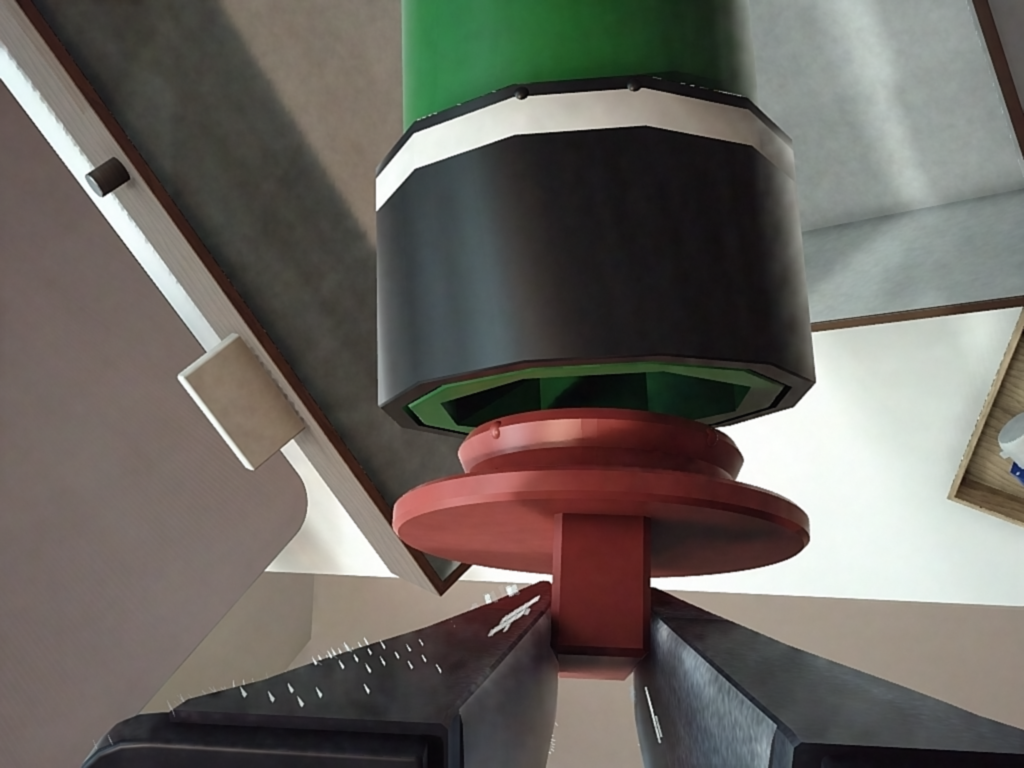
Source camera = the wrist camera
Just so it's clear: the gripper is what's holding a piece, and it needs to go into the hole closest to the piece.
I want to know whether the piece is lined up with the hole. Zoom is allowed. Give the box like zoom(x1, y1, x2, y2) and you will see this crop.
zoom(360, 220, 870, 730)
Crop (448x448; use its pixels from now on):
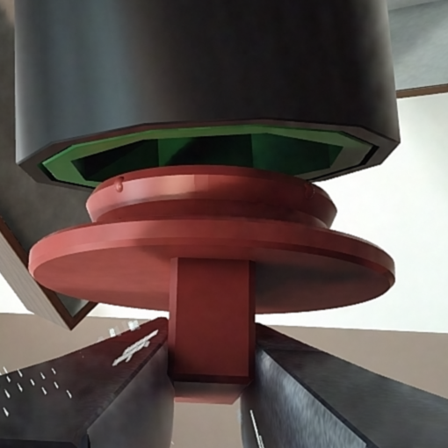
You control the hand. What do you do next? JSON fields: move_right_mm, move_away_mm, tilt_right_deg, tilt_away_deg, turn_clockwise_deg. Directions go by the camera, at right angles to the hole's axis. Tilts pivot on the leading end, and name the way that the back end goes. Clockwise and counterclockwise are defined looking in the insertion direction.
{"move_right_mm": -0.5, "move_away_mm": -2.5, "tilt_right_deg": 4, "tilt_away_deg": 7, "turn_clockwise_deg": 0}
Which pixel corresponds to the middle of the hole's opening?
(205, 164)
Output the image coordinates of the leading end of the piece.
(210, 201)
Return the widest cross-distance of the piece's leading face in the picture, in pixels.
246
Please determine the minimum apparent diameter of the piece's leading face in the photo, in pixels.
68
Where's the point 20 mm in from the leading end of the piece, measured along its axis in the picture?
(208, 323)
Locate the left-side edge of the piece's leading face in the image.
(86, 199)
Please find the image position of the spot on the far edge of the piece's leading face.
(211, 232)
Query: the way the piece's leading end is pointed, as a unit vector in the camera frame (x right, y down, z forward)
[0.05, -0.94, 0.33]
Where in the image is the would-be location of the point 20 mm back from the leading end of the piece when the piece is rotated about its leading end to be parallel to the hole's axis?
(217, 324)
